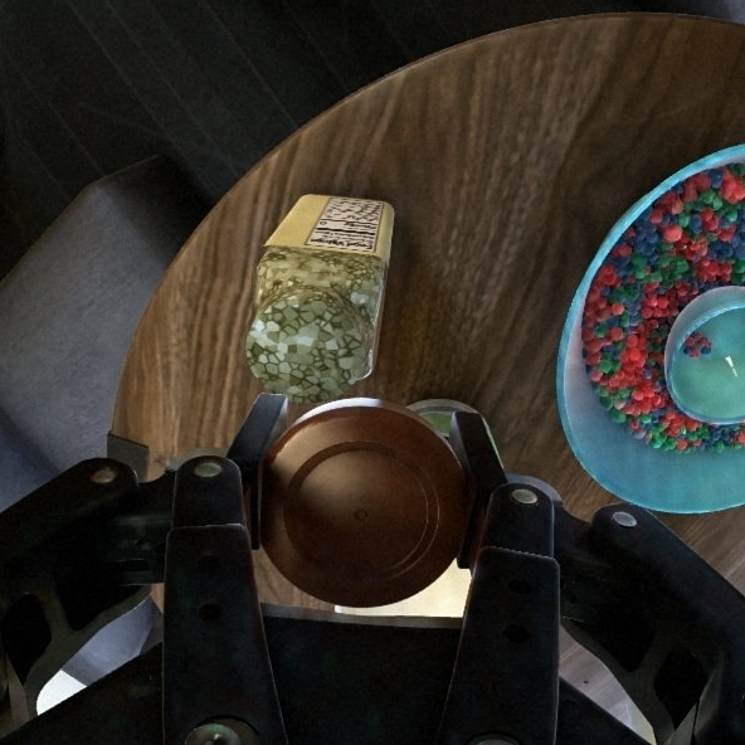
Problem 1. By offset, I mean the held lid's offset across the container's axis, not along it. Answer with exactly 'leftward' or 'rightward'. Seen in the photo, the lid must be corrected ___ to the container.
leftward
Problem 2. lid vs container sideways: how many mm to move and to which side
22 mm, left
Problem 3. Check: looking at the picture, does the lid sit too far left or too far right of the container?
Too far right
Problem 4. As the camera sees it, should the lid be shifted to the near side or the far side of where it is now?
the near side
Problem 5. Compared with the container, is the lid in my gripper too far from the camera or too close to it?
It's too far from the camera.
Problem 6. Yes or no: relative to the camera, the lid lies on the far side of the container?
Yes
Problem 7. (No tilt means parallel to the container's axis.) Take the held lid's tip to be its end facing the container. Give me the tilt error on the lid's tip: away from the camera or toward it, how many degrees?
Away from the camera, 26°
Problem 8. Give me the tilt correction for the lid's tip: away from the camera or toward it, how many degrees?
Toward the camera, 26°
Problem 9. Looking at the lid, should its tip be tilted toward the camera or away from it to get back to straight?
toward
